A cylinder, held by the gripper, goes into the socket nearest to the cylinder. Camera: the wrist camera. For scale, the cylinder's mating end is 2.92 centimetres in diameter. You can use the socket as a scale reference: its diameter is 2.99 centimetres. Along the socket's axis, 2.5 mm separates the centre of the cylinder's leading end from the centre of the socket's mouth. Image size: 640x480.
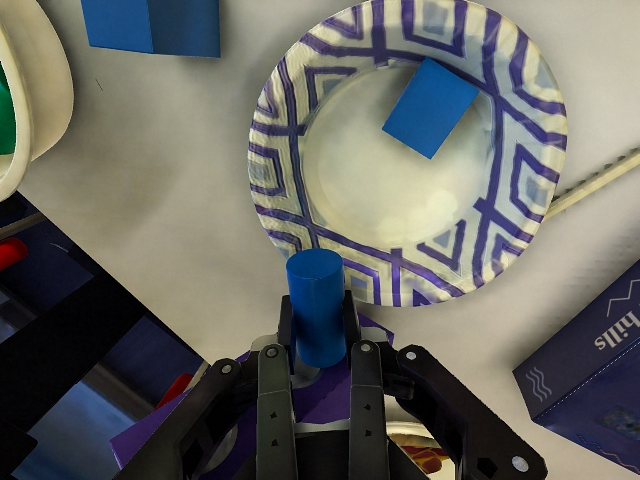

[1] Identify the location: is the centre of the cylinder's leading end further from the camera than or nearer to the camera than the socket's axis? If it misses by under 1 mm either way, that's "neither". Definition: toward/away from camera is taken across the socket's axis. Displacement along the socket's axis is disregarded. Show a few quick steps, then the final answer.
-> Leading end at (321, 348), socket at (294, 362)
Gap along the axis ≈ 2.5 mm
Pushed straight in, it lands at (321, 351)
Its miss has a component of 11.2 px further from the camera
Scale that way ≈ 1.34 px/mm
Offset = 11.2 / 1.34 = 8.4 mm
Final answer: Further
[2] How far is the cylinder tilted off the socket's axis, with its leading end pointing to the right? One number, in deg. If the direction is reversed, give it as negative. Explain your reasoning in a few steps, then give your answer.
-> Leading end at (321, 348)
50 mm back along its center line: (315, 278)
If it were straight, that would be at (326, 278)
The difference has a component of 11.1 px to the left
At about 1.92 px/mm, that's 11.1 / 1.92 = 5.8 mm
Its rear end leans asin(5.8 / 50) = 7° that way, so its leading end points to the right
Final answer: 7
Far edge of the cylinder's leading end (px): (321, 331)
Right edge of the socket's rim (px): (320, 362)
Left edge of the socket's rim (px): (268, 361)
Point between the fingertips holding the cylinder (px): (318, 306)
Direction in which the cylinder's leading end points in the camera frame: [0.07, 0.88, 0.47]
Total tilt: 7°
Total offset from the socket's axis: 17.6 mm
